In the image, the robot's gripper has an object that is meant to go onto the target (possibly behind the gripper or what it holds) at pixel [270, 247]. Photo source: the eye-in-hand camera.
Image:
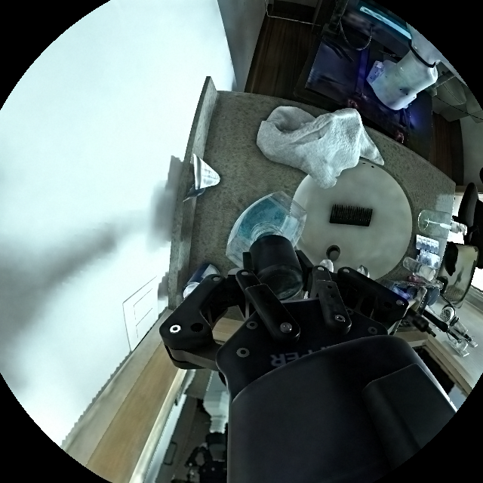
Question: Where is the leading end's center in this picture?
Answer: (271, 253)

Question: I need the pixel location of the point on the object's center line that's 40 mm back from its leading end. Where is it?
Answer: (279, 284)

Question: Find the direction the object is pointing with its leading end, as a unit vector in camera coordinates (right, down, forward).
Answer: [-0.03, -0.54, 0.84]

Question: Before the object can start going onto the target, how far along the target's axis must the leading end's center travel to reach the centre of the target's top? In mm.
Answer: Unclear when looking along the axis: roughly 8 to 28 mm. A look from the side would settle it.

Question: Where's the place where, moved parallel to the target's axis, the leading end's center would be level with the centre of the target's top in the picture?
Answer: (270, 250)

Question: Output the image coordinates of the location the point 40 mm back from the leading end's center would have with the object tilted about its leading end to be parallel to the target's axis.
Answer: (275, 268)

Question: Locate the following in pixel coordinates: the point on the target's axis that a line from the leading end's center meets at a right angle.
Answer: (270, 250)

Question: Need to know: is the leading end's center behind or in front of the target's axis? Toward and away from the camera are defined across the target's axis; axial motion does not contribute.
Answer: behind

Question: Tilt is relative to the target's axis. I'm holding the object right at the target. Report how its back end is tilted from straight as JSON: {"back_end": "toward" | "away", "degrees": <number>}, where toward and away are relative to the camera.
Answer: {"back_end": "away", "degrees": 21}

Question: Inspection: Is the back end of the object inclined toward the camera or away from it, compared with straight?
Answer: The back end is inclined 21° away from the camera.
